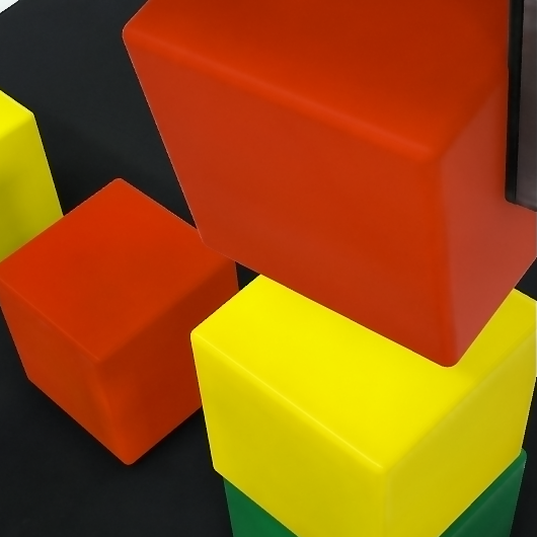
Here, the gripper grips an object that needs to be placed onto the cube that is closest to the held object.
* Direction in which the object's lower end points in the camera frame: [0.27, 0.49, 0.83]
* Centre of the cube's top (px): [366, 319]

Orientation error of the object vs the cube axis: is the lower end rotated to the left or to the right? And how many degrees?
Right, 6 degrees

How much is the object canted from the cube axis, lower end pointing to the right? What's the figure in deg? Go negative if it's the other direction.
6
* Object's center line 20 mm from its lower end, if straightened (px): [409, 101]
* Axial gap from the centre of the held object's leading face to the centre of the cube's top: 0.0340 m
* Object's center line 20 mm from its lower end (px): [394, 114]
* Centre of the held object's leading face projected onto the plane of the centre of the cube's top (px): [399, 330]

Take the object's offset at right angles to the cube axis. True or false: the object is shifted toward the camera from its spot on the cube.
True

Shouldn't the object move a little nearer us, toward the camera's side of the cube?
No

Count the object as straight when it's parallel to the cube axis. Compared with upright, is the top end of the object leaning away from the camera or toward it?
toward

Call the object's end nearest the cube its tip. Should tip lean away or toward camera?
toward
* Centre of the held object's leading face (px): [404, 198]

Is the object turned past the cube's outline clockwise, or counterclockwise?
counterclockwise

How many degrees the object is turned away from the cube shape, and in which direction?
6° counterclockwise
